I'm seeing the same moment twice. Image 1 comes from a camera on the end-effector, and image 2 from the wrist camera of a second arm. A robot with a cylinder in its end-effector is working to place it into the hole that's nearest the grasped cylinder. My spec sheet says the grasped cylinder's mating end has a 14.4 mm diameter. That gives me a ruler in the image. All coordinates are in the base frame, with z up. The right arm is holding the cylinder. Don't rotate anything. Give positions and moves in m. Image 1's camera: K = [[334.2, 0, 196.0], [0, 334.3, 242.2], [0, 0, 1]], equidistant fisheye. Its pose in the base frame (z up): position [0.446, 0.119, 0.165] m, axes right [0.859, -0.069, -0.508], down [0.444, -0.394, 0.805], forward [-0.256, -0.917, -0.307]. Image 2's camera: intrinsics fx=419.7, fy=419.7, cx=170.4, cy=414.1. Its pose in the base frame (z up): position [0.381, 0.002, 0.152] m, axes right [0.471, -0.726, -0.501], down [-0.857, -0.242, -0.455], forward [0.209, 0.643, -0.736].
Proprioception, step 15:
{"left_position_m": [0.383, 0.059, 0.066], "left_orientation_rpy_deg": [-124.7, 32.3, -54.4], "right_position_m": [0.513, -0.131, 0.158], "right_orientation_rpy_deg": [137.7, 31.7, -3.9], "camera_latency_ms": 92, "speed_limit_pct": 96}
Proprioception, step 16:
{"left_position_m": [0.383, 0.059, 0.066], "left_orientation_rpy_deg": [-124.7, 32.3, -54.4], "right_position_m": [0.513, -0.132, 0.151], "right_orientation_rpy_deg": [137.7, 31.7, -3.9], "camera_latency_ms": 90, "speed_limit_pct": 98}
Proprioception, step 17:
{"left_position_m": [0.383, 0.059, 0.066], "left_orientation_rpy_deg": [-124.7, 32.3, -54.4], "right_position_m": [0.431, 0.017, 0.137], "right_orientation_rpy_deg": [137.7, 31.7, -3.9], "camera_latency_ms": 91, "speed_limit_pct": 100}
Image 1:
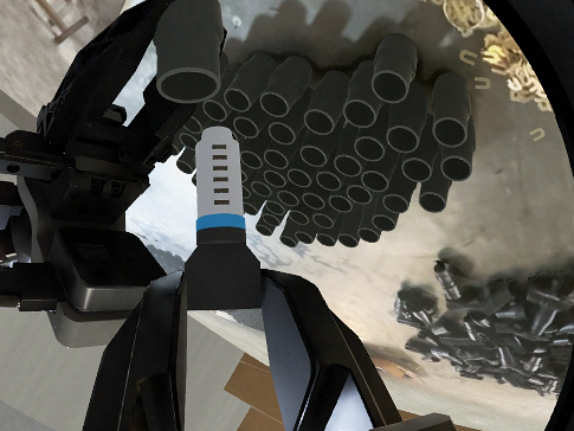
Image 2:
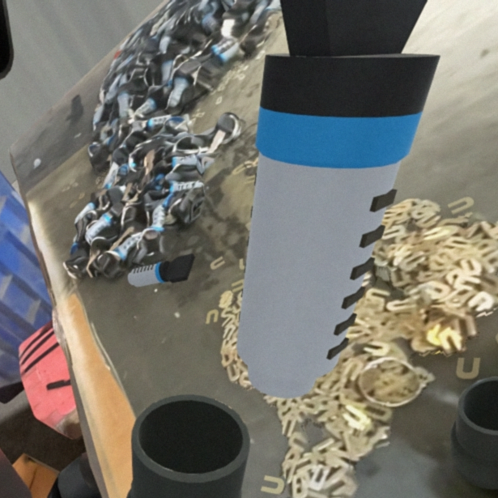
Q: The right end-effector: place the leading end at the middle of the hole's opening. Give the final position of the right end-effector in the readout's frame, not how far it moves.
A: [0.419, 0.030, 0.133]
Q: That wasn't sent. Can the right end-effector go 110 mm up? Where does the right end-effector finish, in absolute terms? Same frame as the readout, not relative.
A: [0.431, 0.017, 0.247]
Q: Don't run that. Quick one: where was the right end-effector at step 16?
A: [0.513, -0.132, 0.151]
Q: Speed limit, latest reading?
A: 100%
